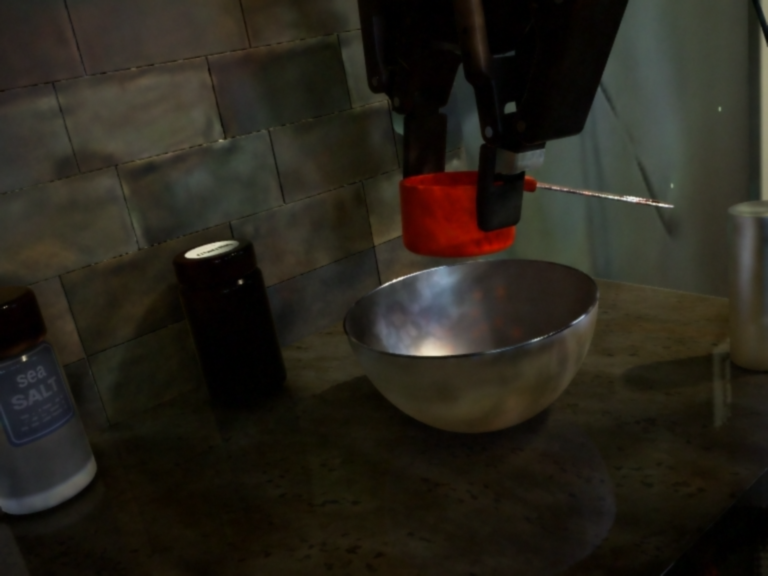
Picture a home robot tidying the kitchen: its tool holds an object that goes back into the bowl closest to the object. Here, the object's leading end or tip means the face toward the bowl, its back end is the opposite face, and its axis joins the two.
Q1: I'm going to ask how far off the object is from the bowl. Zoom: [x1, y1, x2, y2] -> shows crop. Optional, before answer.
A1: [300, 70, 730, 500]
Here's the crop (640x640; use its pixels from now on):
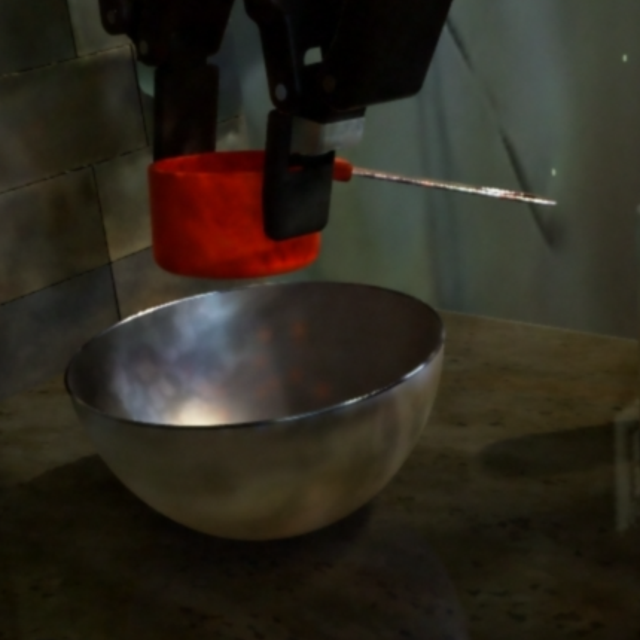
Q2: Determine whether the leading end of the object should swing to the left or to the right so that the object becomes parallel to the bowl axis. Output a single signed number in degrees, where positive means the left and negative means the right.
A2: -6
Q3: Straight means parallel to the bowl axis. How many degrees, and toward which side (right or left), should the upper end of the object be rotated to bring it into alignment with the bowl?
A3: 6° to the left
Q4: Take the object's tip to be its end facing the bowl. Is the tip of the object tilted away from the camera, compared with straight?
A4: No
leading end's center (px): [236, 262]
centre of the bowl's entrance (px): [248, 343]
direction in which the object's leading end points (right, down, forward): [0.06, 0.96, 0.27]
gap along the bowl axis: 0.0274 m
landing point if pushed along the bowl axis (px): [248, 343]
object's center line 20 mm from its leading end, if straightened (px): [227, 201]
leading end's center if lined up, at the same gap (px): [236, 262]
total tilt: 7 degrees
